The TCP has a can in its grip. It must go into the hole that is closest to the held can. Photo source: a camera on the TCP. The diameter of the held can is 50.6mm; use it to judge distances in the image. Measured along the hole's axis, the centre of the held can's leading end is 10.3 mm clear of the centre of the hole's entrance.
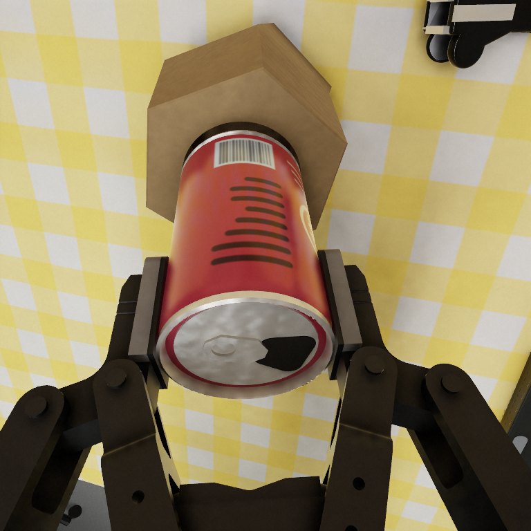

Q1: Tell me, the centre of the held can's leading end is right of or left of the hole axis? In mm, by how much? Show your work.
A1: Leading end at (241, 183), hole at (241, 177)
Gap along the axis ≈ 10.3 mm
Pushed straight in, it lands at (241, 170)
Its miss has a component of 0.5 px left
Scale that way ≈ 2.26 px/mm
Offset = 0.5 / 2.26 = 0.2 mm
Final answer: 0.2 mm left
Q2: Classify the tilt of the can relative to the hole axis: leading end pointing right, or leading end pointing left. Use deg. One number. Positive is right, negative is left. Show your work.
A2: Leading end at (241, 183)
50 mm back along its center line: (244, 267)
If it were straight, that would be at (241, 266)
The difference has a component of 2.3 px right
At about 2.94 px/mm, that's 2.3 / 2.94 = 0.8 mm
Its tail end leans asin(0.8 / 50) = 1° that way, so its leading end points left
Final answer: -1
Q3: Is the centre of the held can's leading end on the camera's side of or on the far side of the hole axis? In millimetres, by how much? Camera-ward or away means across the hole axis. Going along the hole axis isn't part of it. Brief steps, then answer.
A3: Leading end at (241, 183), hole at (241, 177)
Gap along the axis ≈ 10.3 mm
Pushed straight in, it lands at (241, 170)
Its miss has a component of 6.8 px towards the camera
Scale that way ≈ 1.95 px/mm
Offset = 6.8 / 1.95 = 3.5 mm
Final answer: 3.5 mm to the camera's side
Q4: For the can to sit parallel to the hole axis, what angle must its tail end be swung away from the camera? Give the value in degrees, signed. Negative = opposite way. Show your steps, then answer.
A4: Leading end at (241, 183)
50 mm back along its center line: (244, 267)
If it were straight, that would be at (241, 266)
The difference has a component of 1.4 px away from the camera
At about 2.09 px/mm, that's 1.4 / 2.09 = 0.7 mm
Its tail end leans asin(0.7 / 50) = 1° that way, so its leading end points towards the camera
Final answer: -1
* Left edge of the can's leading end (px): (181, 184)
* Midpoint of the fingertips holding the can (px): (244, 278)
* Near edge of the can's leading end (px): (241, 128)
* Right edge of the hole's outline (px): (300, 177)
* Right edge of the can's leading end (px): (300, 183)
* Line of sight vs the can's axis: 34°
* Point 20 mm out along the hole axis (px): (242, 204)
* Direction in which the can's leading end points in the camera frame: [-0.06, -0.71, 0.70]
